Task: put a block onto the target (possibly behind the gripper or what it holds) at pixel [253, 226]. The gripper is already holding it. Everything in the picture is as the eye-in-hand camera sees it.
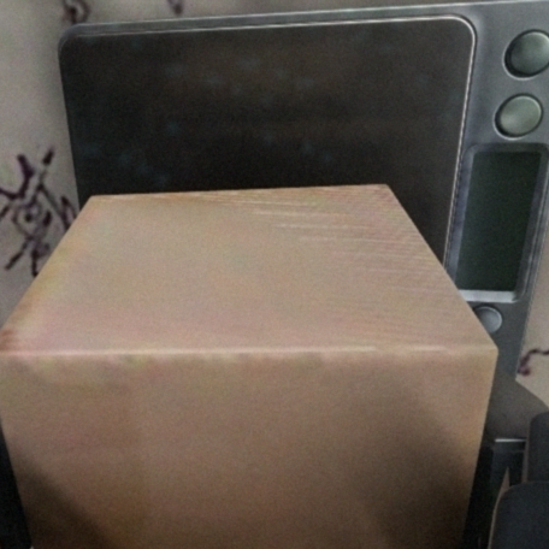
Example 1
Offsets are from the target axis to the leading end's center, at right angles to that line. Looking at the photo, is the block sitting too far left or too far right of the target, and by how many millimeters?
Too far right, 3.8 mm
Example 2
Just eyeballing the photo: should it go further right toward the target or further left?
It should go further left.
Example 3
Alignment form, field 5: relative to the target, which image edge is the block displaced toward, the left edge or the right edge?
Right edge
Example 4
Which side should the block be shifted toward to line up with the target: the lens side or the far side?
the lens side
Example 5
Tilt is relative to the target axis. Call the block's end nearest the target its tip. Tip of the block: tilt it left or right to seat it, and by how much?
Right by 8°
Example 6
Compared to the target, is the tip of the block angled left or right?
Left.
